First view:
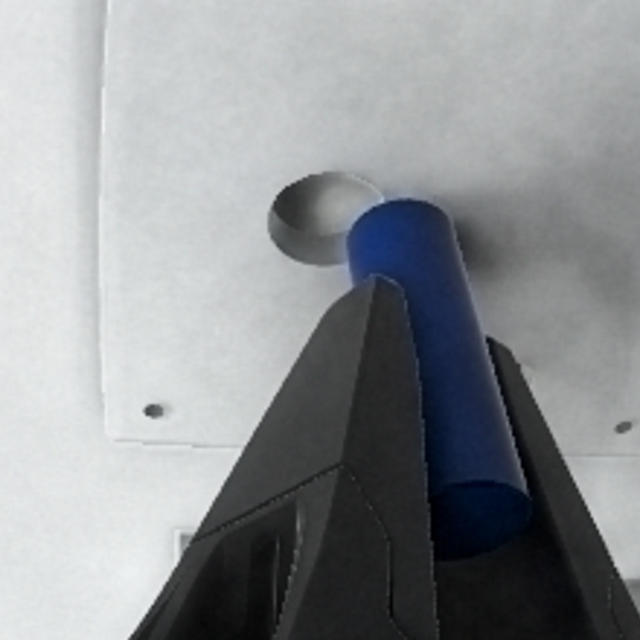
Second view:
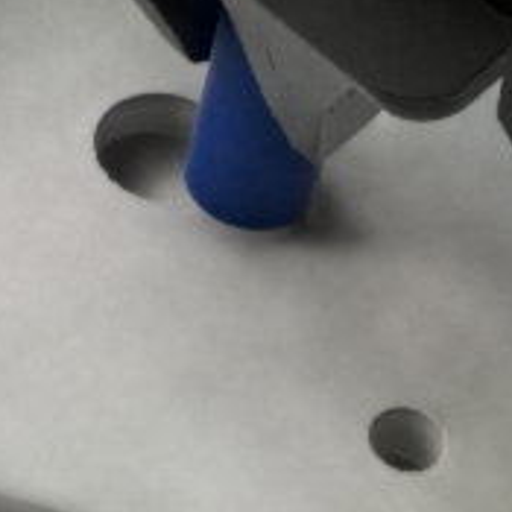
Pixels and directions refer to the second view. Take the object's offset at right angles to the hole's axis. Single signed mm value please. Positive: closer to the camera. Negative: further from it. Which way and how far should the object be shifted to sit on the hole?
-2.8
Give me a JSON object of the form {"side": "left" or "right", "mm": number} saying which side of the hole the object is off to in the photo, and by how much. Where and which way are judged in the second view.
{"side": "right", "mm": 10.8}
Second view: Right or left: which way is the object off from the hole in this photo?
It's off to the right.
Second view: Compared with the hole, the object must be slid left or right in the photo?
Left
